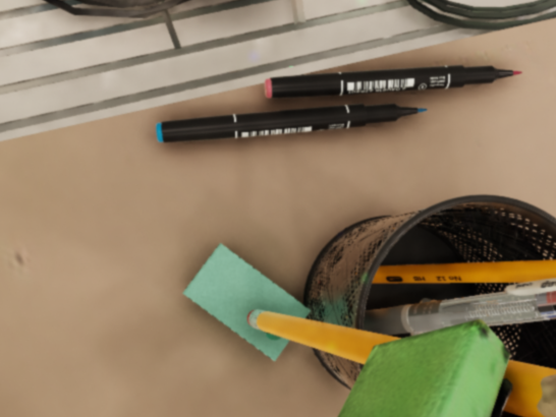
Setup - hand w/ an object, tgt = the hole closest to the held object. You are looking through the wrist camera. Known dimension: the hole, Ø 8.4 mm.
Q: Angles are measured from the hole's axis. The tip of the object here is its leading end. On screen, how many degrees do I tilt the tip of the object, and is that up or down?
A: 2°, up
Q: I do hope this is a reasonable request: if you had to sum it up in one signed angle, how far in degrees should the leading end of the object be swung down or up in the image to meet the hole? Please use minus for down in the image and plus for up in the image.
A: +2°
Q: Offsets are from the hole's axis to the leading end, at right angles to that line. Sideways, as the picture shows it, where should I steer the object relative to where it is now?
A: Further right
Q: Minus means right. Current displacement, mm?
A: 8.2 mm
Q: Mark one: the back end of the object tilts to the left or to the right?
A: right
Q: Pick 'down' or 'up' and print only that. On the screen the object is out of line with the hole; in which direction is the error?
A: up
